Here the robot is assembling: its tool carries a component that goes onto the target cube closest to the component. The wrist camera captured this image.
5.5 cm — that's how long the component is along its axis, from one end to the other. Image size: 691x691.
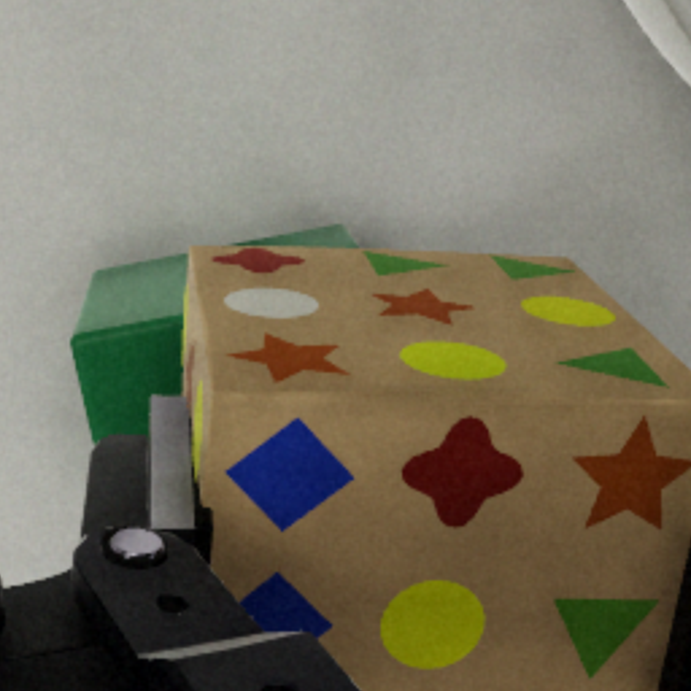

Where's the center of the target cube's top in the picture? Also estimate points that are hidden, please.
(252, 456)
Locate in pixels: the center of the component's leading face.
(361, 421)
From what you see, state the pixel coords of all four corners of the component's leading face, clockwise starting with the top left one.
(188, 239), (570, 253), (511, 580), (174, 572)
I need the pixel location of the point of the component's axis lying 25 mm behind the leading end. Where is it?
(389, 498)
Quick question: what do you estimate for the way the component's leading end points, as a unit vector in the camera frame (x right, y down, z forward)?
[-0.02, -0.44, 0.90]
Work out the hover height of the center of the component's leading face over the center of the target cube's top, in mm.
10
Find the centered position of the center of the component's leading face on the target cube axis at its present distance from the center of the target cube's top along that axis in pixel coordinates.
(255, 479)
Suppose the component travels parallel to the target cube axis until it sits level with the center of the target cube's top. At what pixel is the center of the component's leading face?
(353, 401)
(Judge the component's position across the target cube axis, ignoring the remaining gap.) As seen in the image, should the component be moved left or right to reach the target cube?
Left
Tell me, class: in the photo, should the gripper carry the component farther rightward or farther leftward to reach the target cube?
It should carry it farther leftward.
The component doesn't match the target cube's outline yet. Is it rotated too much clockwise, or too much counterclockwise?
It's rotated too much clockwise.
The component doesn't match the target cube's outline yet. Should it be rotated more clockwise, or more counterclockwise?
It should be rotated more counterclockwise.
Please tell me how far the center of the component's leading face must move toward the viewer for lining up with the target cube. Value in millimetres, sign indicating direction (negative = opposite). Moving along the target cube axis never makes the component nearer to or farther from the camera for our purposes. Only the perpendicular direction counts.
-5
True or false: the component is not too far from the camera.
True
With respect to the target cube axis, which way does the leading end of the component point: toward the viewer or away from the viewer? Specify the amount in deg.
5° toward
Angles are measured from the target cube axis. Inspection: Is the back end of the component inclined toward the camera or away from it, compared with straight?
The back end is inclined 5° away from the camera.
